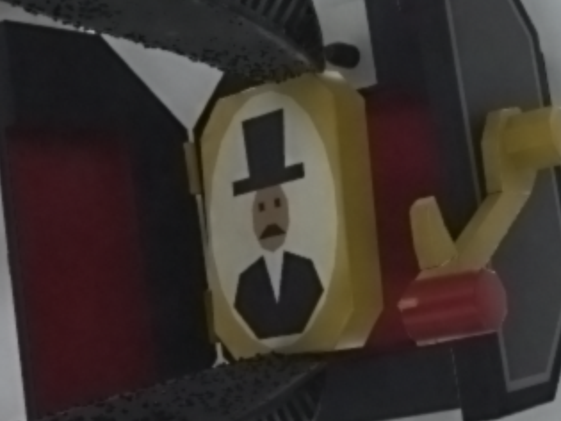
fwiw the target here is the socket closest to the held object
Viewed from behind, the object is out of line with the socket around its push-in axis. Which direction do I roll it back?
Counterclockwise
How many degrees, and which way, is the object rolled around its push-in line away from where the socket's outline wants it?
2° clockwise.
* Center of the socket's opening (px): (360, 226)
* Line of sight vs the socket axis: 36°
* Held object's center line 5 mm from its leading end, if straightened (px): (285, 218)
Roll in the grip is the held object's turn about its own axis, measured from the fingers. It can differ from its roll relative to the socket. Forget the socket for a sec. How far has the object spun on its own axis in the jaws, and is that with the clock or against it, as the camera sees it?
9 degrees against the clock
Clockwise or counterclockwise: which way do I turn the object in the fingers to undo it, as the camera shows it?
clockwise
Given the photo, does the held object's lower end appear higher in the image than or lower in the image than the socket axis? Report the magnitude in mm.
Higher, 1.3 mm
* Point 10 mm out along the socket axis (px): (328, 226)
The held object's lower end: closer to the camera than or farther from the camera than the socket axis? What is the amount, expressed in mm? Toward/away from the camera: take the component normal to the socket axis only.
Closer, 1.7 mm
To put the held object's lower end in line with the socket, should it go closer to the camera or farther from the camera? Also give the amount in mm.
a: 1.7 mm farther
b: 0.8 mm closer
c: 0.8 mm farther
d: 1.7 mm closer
a
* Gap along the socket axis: 18.9 mm
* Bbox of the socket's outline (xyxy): [267, 90, 461, 362]
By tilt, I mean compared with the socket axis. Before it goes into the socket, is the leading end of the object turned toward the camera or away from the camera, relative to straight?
toward
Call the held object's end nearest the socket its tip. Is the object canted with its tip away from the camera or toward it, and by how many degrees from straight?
Tip toward the camera, 14°
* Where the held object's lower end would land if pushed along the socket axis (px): (368, 219)
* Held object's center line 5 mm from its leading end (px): (280, 218)
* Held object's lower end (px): (304, 218)
